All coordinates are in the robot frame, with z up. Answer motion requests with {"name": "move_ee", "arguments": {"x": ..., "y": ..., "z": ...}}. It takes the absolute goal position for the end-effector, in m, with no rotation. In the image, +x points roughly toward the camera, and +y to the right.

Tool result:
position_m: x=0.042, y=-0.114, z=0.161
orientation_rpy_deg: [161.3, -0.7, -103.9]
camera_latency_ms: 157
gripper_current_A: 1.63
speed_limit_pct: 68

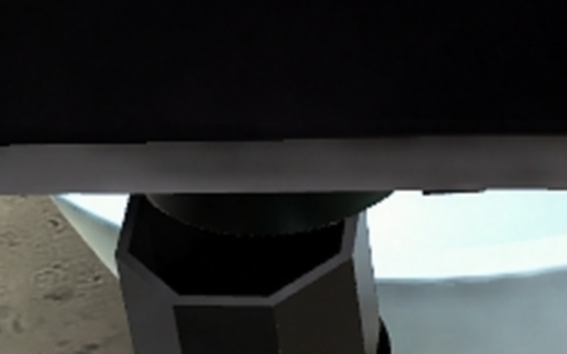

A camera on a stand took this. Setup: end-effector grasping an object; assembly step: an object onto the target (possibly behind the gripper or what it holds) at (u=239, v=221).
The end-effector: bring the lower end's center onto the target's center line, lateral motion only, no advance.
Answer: {"name": "move_ee", "arguments": {"x": 0.049, "y": -0.120, "z": 0.161}}
